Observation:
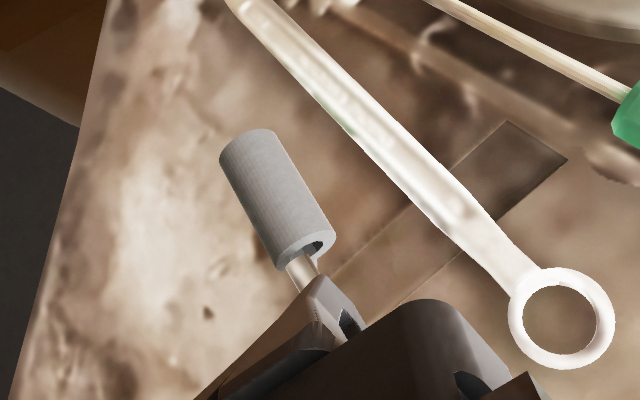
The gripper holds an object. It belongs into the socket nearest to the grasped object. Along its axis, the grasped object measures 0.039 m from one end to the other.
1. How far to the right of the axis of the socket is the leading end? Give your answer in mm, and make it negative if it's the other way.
-3.9
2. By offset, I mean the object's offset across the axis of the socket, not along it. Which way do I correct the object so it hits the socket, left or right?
right
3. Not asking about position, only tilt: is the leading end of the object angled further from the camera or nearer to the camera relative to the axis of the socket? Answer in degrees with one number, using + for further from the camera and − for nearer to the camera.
-4
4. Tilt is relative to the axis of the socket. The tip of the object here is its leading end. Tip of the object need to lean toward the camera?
No
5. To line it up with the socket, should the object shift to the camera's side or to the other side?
the other side
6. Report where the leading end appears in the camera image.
[296, 261]
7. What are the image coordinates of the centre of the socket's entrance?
[306, 252]
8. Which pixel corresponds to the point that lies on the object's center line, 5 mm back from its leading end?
[305, 275]
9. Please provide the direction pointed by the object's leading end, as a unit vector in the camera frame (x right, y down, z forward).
[-0.51, -0.79, 0.34]
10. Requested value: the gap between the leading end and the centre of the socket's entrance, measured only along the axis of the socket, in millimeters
2.8 mm
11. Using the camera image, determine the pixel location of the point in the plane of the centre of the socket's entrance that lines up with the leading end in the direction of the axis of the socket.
[292, 253]
